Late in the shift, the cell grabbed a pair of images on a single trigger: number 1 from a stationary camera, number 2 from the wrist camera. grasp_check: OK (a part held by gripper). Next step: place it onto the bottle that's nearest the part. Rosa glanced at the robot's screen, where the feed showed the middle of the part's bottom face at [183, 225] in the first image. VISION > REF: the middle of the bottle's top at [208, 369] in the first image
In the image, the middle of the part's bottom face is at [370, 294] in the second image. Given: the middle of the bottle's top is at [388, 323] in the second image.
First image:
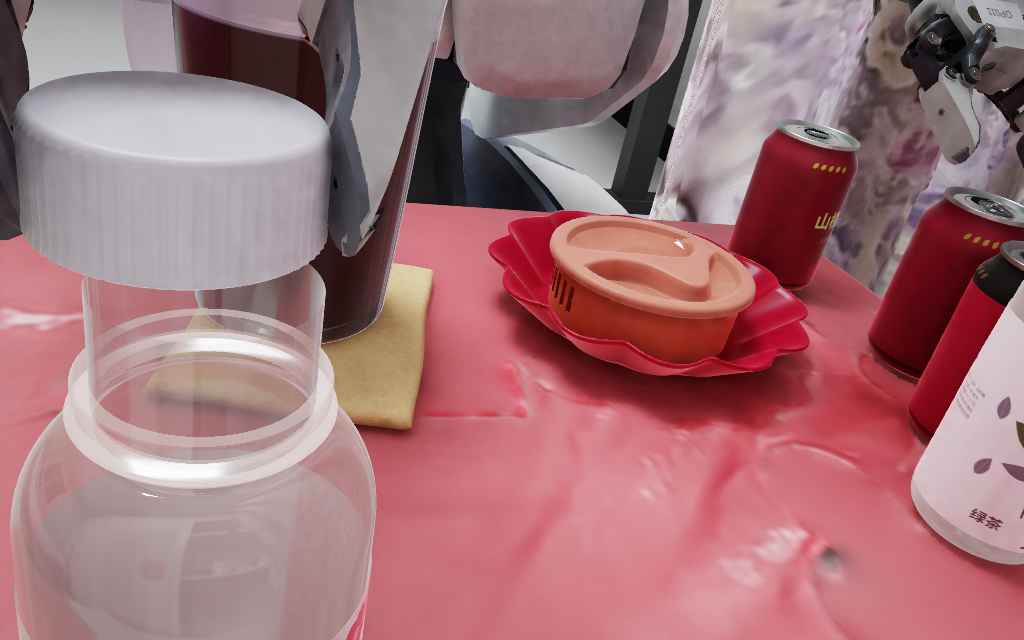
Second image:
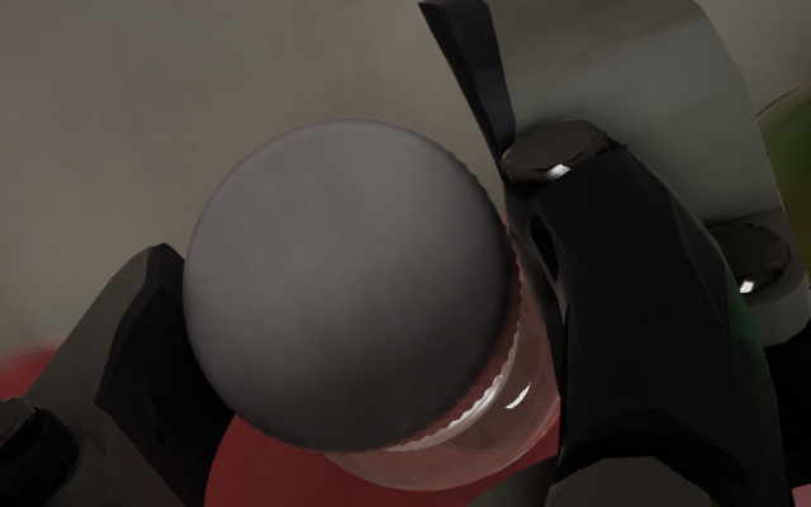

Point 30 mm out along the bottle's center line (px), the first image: [211, 204]
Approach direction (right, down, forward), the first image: [-0.19, 0.86, 0.48]
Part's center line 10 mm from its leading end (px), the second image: [352, 286]
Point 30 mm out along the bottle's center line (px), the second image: [339, 303]
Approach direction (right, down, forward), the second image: [0.20, 0.17, 0.96]
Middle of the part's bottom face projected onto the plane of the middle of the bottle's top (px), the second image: [408, 313]
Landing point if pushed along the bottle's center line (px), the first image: [183, 371]
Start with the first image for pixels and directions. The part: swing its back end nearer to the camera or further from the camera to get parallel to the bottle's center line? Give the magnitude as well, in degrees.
1° nearer
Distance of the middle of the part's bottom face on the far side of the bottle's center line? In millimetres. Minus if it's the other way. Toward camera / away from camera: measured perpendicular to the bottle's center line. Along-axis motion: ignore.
-0.5
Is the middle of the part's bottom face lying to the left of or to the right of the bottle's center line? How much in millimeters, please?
3.9 mm left
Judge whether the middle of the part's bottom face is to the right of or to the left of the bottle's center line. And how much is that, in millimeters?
3.9 mm left
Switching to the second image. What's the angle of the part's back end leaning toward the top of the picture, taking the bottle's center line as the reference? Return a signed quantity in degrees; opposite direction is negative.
-1
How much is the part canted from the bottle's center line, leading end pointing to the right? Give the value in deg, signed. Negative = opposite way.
0
